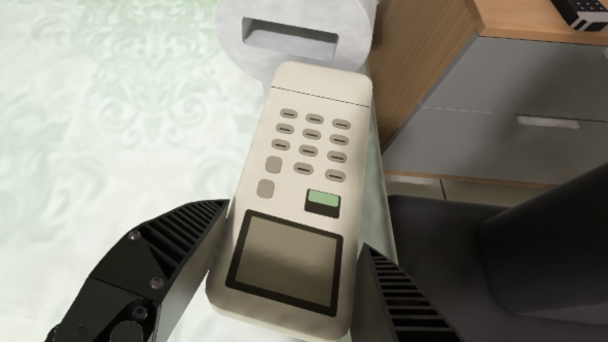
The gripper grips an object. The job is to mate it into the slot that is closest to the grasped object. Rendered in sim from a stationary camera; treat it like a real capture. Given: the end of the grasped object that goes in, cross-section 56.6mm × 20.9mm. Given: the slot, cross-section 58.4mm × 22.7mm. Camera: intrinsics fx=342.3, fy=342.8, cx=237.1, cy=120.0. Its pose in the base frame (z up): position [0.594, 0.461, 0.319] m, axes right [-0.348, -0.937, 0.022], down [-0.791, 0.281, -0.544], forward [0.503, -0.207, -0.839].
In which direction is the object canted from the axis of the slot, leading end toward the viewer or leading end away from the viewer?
Away
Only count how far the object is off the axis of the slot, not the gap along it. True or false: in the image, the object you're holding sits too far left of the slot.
False
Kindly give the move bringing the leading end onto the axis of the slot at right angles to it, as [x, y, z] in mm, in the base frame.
[16.2, 20.9, 15.5]
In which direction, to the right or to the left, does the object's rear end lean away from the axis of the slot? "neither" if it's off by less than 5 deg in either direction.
neither
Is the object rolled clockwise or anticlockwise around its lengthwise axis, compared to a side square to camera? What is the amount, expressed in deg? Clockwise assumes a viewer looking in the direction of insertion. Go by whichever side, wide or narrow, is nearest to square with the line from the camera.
Clockwise, 1 deg
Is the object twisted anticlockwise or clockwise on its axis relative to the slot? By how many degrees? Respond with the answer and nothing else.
Anticlockwise, 1 deg
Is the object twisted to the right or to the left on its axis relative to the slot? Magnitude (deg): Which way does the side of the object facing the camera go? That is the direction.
Left, 1 deg
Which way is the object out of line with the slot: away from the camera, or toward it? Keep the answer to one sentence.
It is out of line away from the camera.
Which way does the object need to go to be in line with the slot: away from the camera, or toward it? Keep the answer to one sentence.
It needs to go toward the camera.
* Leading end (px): (322, 77)
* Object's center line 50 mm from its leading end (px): (309, 140)
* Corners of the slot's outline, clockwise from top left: (241, 16), (340, 34), (332, 62), (242, 44)
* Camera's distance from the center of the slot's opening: 21.6 cm
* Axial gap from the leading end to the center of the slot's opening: 0.85 cm
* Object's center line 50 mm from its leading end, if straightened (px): (307, 144)
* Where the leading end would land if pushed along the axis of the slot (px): (324, 67)
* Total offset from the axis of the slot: 3.07 cm
